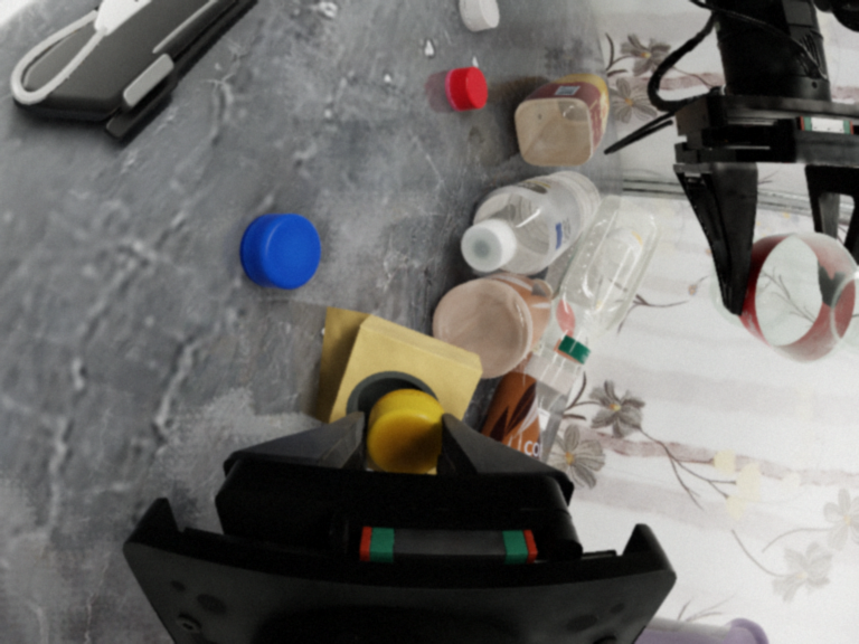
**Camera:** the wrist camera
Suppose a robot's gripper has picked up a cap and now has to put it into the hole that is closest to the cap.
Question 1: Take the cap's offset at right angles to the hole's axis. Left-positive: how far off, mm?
-6 mm

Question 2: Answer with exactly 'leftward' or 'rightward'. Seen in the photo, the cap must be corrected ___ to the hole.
leftward

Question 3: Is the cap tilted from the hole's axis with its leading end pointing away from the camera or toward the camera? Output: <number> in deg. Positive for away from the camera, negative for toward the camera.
-6

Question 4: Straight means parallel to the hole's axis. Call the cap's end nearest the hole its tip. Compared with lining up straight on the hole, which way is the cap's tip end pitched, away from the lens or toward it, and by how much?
Toward the lens, 6°

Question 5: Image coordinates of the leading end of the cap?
(407, 422)

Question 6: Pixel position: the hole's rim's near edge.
(403, 379)

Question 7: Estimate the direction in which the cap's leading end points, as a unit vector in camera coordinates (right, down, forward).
[-0.03, -0.32, 0.95]

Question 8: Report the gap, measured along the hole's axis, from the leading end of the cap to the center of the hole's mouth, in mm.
3 mm

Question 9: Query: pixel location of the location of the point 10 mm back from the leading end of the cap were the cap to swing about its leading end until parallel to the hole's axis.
(405, 434)

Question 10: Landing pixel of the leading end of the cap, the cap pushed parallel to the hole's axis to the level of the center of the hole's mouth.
(408, 419)

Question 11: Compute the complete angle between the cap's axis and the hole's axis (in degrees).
8°
